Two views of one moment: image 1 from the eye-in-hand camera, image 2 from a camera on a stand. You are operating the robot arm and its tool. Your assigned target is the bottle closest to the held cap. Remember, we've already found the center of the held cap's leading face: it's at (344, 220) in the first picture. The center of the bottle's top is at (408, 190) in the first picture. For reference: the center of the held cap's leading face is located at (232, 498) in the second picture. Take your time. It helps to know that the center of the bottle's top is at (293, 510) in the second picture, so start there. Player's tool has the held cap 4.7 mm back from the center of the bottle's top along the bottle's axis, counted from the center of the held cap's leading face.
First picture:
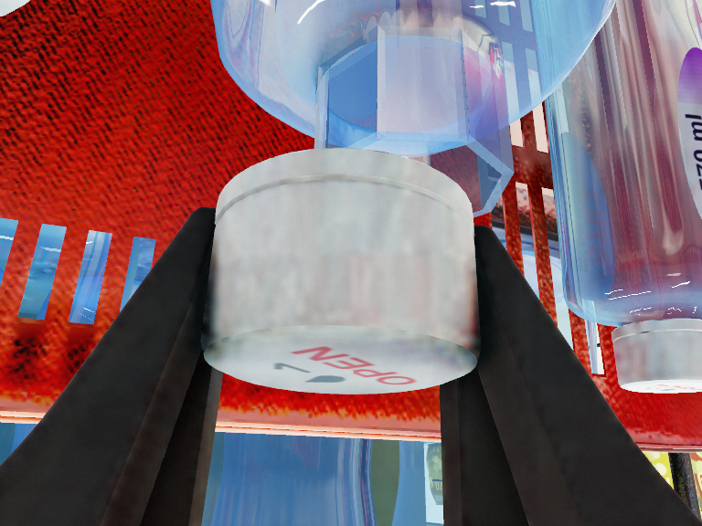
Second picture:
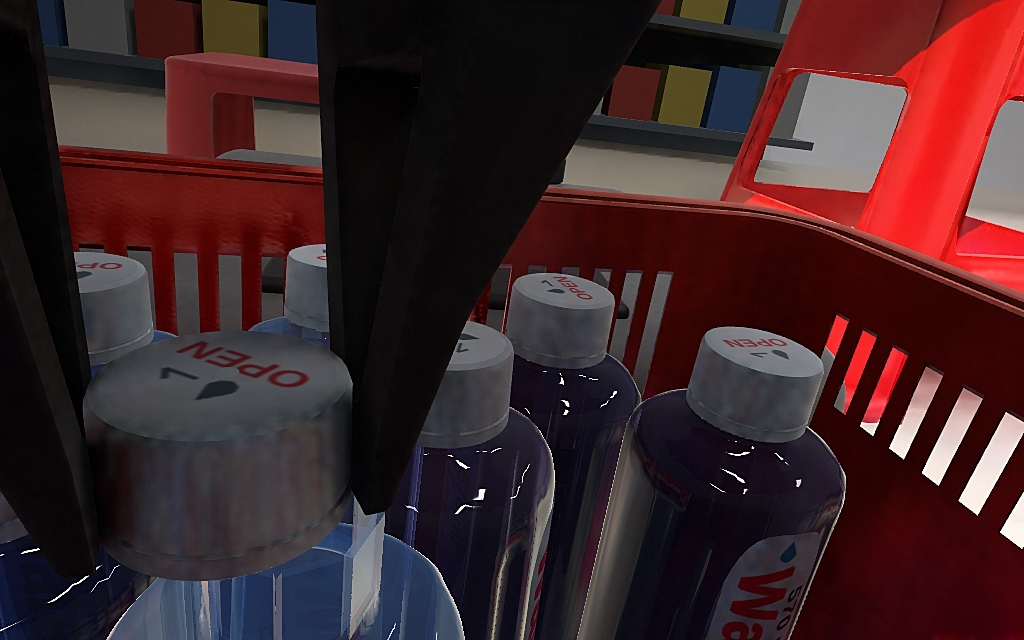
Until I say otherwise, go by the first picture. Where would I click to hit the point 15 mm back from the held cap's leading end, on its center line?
(341, 332)
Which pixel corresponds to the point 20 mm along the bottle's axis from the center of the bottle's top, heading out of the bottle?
(412, 337)
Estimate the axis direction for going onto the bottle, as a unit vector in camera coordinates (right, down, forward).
[0.02, -0.92, 0.39]
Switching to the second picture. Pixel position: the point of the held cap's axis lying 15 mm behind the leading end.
(228, 403)
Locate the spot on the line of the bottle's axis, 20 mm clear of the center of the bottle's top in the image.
(293, 393)
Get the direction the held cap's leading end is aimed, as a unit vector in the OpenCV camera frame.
[-0.12, 0.93, 0.36]
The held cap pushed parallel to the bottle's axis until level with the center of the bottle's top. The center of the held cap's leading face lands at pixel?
(233, 525)
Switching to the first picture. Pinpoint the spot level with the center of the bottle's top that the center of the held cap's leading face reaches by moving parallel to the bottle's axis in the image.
(345, 188)
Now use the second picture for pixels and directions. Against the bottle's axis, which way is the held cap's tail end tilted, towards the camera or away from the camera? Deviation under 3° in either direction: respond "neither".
neither
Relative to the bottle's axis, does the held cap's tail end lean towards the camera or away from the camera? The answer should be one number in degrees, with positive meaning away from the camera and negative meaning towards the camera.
1
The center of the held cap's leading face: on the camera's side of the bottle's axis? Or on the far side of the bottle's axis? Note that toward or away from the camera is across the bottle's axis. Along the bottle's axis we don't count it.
camera's side
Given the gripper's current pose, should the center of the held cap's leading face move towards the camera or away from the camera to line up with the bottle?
away
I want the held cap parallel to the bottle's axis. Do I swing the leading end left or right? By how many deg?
0°
